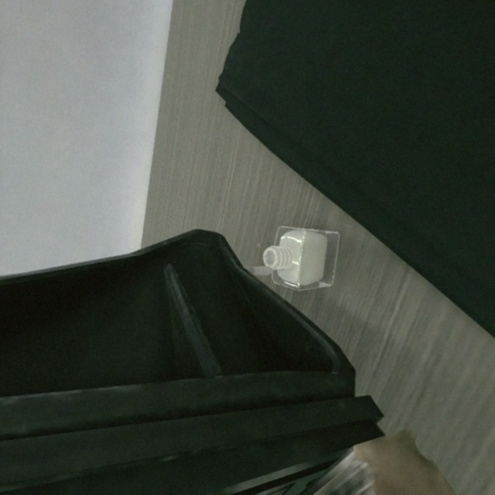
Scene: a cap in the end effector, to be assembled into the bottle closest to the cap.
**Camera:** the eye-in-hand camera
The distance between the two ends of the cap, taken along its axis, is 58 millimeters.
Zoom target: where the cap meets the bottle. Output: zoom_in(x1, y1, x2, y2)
zoom_in(220, 210, 320, 310)
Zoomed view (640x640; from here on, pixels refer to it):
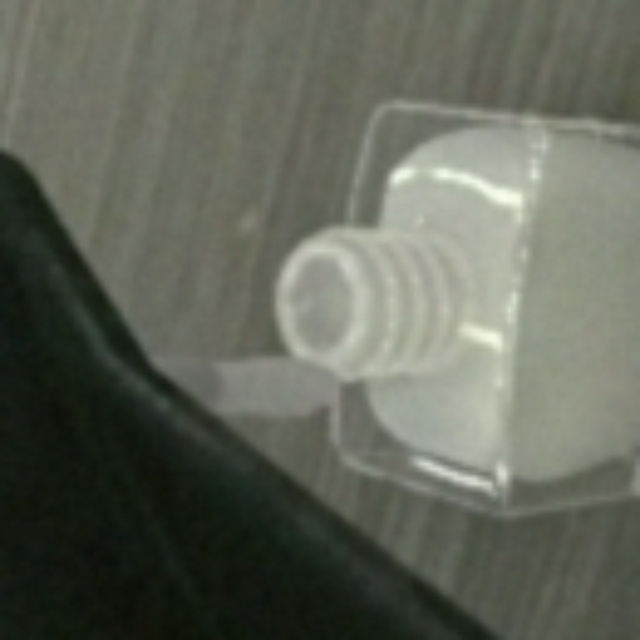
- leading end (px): [331, 384]
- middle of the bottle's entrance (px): [317, 304]
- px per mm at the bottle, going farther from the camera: 8.9
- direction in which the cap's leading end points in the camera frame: [0.82, 0.03, 0.57]
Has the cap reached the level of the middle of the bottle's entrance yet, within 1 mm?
yes
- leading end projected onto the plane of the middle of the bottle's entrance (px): [338, 384]
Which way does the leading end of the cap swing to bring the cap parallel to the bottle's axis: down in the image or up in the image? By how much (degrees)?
up, 1°
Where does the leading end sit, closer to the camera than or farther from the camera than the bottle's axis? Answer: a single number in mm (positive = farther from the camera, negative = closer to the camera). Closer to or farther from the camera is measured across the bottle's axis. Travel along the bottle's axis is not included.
-1.9
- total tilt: 4°
